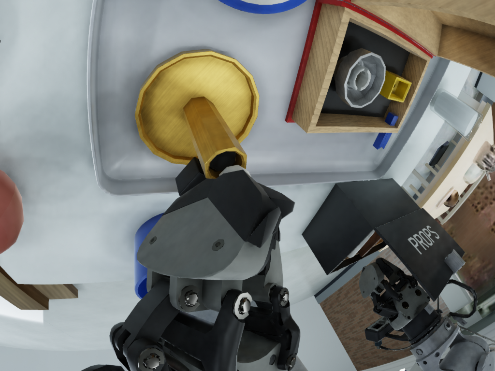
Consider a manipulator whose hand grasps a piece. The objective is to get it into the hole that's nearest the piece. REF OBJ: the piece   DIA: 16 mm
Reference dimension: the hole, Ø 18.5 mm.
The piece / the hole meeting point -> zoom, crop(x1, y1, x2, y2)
crop(170, 110, 270, 210)
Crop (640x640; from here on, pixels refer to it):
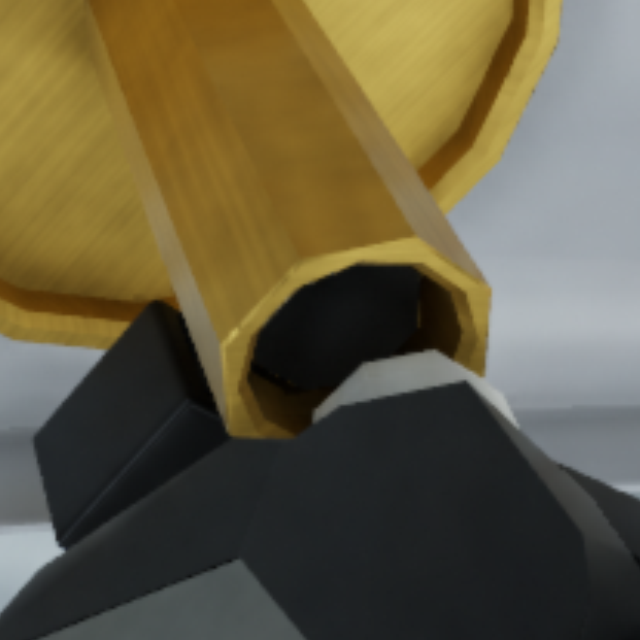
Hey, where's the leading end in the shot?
[396, 416]
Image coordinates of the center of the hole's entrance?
[360, 362]
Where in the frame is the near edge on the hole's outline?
[319, 282]
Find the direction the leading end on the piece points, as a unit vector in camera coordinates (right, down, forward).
[-0.33, -0.71, 0.62]
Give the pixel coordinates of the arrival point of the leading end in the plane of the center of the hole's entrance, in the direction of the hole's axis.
[384, 392]
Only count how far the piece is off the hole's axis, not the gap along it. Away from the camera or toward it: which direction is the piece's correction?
Toward the camera.
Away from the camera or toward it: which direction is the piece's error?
Away from the camera.
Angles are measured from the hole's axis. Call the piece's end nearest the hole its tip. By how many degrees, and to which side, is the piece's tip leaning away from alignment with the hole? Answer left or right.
3 degrees, right
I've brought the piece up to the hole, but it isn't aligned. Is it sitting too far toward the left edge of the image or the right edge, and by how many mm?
The right edge, 1 mm
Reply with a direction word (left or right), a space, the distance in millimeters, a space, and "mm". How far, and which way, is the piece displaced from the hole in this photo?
right 1 mm
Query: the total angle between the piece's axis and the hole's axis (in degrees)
3°
